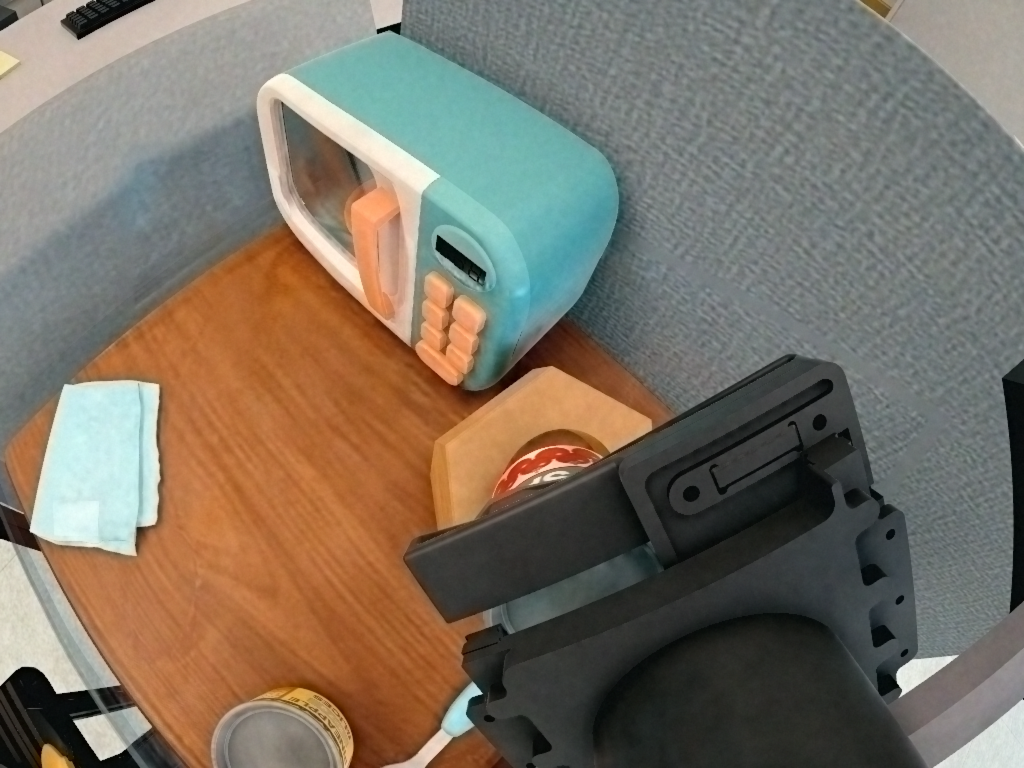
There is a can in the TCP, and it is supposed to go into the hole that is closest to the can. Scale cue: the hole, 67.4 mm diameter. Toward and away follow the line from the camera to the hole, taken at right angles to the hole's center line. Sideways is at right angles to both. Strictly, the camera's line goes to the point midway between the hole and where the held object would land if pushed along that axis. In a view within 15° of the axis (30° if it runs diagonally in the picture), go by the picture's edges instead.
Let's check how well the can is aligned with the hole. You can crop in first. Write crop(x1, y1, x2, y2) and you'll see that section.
crop(390, 320, 760, 690)
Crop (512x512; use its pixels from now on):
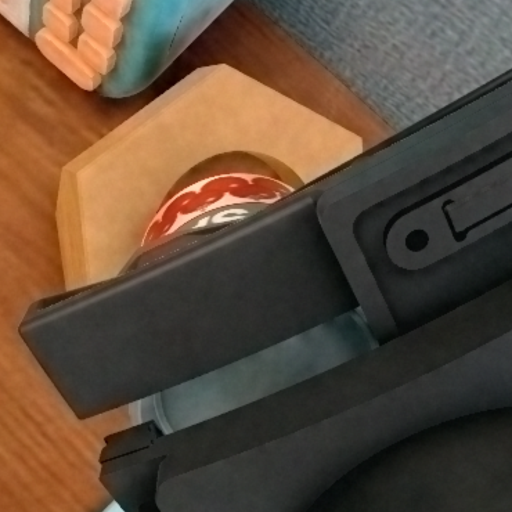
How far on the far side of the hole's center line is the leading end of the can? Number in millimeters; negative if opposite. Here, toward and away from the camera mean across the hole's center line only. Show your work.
Leading end at (236, 265), hole at (239, 244)
Gap along the axis ≈ 15.4 mm
Pushed straight in, it lands at (217, 256)
Its miss has a component of 15.2 px closer to the camera
Scale that way ≈ 2.51 px/mm
Offset = 15.2 / 2.51 = 6.1 mm
Answer: -6.1
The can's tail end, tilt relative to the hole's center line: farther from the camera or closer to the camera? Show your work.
Leading end at (236, 265)
50 mm back along its center line: (256, 338)
If it were straight, that would be at (313, 299)
The difference has a component of 30.3 px closer to the camera
At about 3.09 px/mm, that's 30.3 / 3.09 = 9.8 mm
Its tail end leans asin(9.8 / 50) = 11° that way, so its leading end points farther from the camera
Answer: closer
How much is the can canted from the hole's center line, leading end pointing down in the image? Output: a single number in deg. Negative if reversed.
-18
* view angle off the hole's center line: 27 degrees
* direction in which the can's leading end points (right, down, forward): [-0.02, -0.16, 0.99]
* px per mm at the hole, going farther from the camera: 2.5
